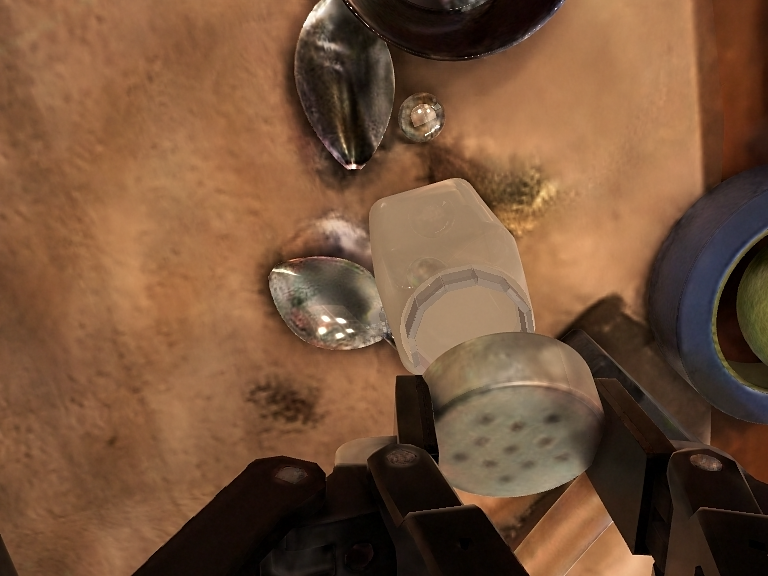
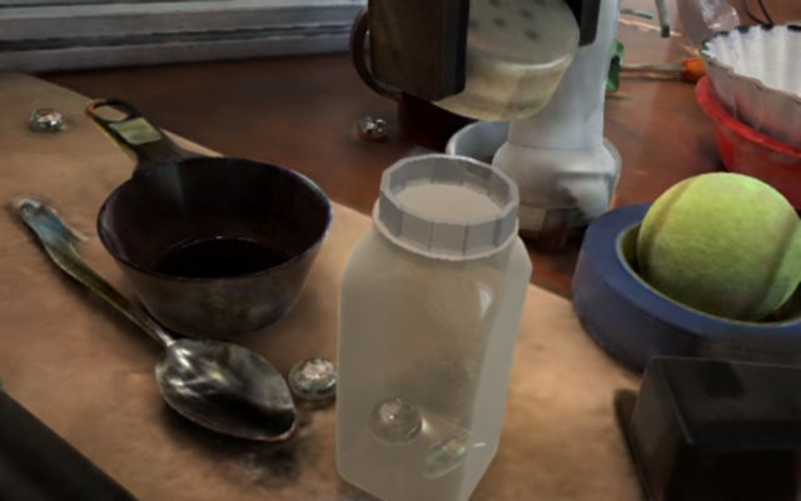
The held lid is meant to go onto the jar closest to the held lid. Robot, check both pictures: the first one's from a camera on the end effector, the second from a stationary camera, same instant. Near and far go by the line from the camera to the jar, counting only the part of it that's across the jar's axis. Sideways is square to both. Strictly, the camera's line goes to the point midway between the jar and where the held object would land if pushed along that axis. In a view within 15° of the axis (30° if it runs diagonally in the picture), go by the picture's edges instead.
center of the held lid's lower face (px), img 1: [502, 392]
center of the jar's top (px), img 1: [471, 339]
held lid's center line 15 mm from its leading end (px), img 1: [512, 443]
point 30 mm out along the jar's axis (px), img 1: [493, 391]
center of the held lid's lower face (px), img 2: [468, 62]
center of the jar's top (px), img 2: [449, 186]
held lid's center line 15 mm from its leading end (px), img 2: [492, 5]
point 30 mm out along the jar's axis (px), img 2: [464, 71]
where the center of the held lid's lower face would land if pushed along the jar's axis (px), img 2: [452, 183]
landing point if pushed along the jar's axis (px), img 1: [478, 336]
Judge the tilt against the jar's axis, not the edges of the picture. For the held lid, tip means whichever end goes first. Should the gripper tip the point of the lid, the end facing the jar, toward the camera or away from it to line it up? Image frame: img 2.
Toward the camera
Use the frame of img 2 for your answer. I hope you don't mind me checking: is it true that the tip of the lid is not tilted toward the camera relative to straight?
Yes
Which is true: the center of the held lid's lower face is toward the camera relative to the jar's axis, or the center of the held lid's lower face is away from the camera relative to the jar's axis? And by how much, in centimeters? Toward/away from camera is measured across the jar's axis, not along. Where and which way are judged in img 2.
away, 0.17 cm
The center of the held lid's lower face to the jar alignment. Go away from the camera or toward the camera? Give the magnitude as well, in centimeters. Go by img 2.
toward, 0.17 cm
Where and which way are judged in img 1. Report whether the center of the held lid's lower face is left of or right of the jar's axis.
right
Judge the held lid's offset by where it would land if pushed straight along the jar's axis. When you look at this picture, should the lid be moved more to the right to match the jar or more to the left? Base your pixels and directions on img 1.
left
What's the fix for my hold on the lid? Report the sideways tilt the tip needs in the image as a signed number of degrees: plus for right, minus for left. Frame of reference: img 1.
-10°
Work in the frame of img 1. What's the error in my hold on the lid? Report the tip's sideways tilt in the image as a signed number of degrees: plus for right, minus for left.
10°
